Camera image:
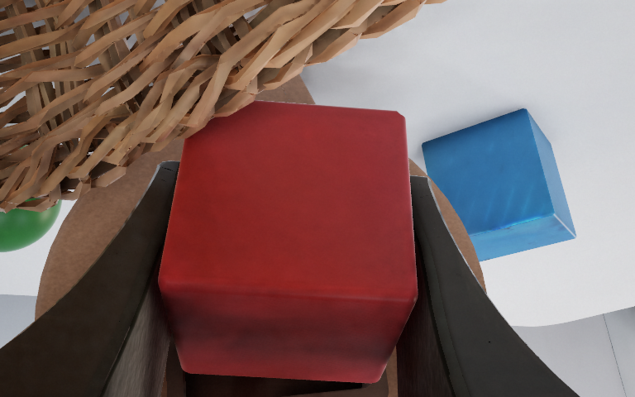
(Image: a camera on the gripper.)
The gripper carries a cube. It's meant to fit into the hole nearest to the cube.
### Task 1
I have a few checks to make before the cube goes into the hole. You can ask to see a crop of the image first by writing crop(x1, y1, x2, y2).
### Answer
crop(50, 37, 410, 397)
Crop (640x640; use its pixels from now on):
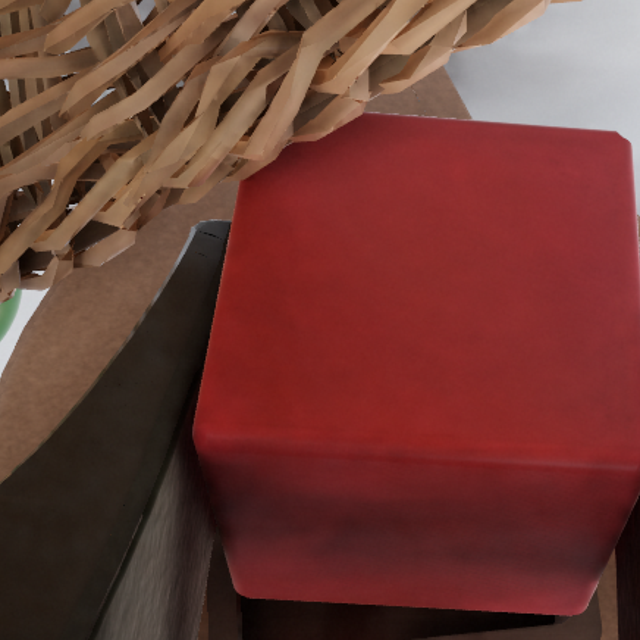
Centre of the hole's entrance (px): x=395, y=472
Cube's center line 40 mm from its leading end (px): x=435, y=304
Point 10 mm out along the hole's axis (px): x=400, y=457
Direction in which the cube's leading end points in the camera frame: [-0.08, 0.57, 0.81]
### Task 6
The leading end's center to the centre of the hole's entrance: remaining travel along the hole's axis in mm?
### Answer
Can't tell exactly from nearly end-on: about 8 to 28 mm. A look from the side would help.
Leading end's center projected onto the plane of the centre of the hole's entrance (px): x=412, y=473
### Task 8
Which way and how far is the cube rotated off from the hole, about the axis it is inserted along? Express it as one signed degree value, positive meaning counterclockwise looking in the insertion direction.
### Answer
-9°
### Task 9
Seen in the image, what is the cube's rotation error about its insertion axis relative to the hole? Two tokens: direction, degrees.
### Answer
clockwise 9
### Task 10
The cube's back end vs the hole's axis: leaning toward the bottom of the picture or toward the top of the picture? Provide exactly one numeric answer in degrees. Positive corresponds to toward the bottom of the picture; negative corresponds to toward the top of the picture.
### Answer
-13
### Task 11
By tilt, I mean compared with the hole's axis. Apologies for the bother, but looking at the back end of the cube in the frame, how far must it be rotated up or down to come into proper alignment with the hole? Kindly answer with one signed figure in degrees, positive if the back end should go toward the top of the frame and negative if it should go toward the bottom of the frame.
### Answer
-13°
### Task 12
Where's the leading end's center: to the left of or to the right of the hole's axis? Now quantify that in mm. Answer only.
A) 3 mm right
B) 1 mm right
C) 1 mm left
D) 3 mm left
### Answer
A
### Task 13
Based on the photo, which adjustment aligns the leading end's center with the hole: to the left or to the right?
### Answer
Left
